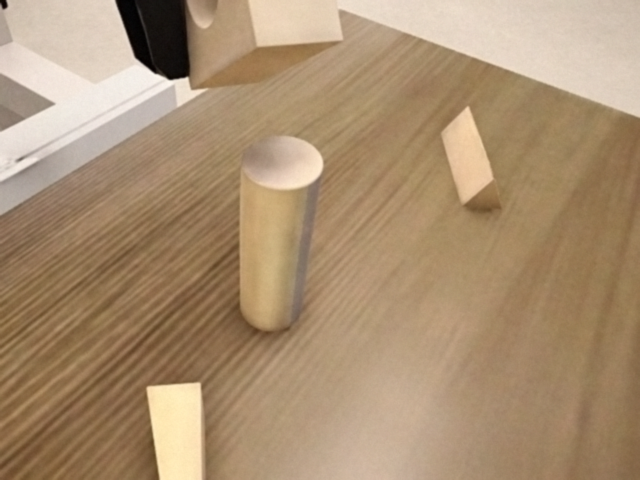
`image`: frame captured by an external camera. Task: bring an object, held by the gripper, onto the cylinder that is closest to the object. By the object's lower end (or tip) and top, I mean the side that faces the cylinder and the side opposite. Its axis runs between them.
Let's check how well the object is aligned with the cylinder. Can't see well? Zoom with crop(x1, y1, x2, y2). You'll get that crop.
crop(80, 0, 410, 330)
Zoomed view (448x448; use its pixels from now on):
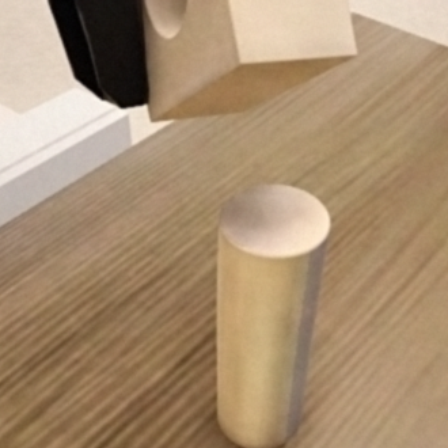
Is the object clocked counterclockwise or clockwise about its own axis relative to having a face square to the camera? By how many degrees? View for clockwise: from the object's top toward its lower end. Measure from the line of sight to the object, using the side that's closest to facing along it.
Counterclockwise, 26.4°
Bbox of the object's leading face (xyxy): [149, 55, 358, 122]
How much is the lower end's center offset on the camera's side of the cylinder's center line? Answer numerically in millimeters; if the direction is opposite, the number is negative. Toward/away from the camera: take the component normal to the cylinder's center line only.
-15
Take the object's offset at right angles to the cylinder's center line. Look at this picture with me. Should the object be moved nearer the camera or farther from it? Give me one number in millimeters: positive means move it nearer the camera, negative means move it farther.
+15 mm
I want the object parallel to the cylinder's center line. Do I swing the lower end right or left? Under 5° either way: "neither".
Left
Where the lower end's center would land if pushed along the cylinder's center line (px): (240, 180)
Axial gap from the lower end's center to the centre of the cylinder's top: 26 mm
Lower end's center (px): (242, 93)
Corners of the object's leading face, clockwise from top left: (149, 122), (241, 64), (358, 55), (243, 112)
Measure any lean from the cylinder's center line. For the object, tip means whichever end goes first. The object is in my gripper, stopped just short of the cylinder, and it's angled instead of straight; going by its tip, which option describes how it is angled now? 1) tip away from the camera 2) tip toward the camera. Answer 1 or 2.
2
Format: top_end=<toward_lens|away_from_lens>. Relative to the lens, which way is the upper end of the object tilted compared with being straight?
top_end=away_from_lens
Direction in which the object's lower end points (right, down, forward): [0.18, 0.97, 0.17]
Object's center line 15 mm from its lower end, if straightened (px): (243, 34)
